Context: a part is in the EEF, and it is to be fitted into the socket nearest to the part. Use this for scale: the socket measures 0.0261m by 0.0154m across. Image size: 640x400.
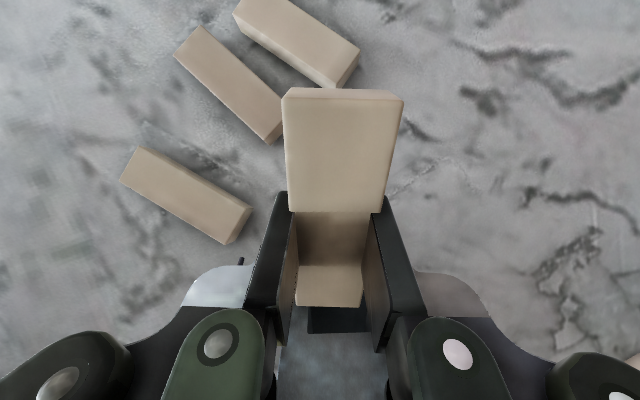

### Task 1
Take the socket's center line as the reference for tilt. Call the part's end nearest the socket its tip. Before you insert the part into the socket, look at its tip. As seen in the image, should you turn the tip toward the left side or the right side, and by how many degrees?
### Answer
The right side, 4 degrees
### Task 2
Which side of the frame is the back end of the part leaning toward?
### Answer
Right
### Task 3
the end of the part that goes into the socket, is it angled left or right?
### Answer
left
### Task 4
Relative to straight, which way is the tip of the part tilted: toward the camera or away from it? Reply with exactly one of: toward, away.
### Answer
away
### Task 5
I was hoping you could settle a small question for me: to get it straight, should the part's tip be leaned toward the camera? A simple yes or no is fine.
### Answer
Yes
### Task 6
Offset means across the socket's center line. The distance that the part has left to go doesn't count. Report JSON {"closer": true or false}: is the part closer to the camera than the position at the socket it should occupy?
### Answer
{"closer": false}
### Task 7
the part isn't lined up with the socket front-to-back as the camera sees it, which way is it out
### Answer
back, away from the camera
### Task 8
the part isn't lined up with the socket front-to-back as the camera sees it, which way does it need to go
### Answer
forward, toward the camera
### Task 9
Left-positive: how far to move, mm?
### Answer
-4.8 mm
